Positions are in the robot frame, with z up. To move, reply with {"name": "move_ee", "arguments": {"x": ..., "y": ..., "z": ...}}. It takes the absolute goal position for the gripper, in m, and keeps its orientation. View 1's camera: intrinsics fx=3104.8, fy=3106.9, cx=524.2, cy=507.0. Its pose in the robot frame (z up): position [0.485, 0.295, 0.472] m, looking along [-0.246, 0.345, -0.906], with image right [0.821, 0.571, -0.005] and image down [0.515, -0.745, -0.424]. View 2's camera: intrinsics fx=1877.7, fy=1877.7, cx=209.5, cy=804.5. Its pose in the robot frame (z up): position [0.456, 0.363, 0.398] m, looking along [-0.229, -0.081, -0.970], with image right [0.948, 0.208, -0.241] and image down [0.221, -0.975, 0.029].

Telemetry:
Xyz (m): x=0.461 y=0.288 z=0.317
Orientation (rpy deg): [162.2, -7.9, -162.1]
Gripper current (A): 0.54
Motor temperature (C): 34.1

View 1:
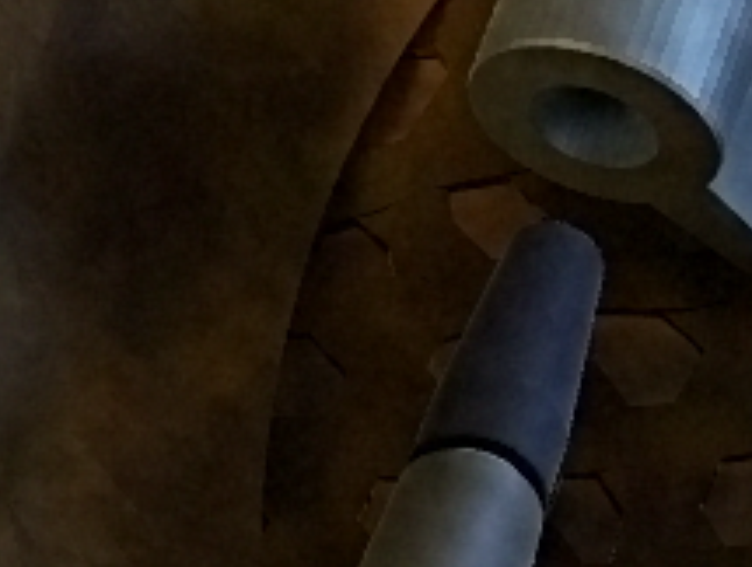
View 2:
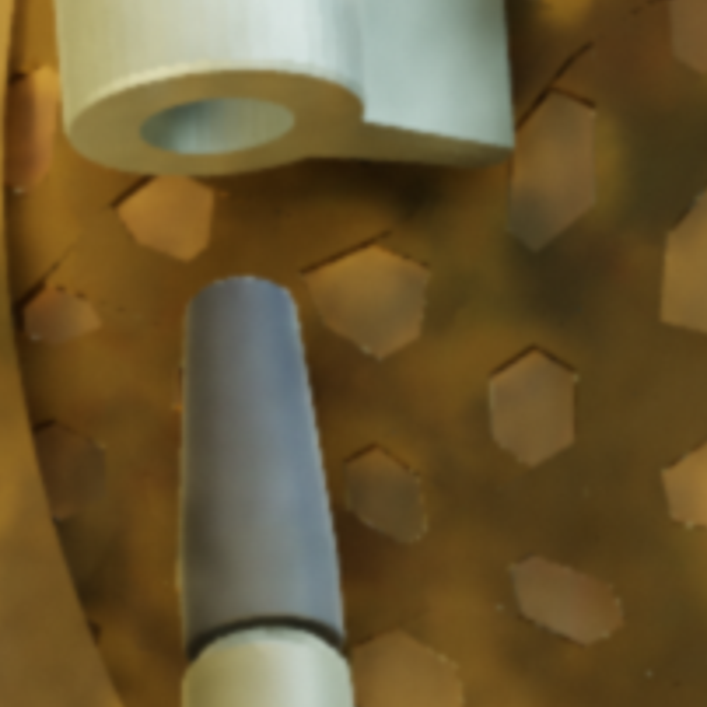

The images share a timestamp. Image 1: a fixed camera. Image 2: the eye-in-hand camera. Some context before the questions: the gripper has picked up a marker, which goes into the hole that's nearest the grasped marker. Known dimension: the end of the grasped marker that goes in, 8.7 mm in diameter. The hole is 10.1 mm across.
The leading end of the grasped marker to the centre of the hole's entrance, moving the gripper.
{"name": "move_ee", "arguments": {"x": 0.456, "y": 0.300, "z": 0.315}}
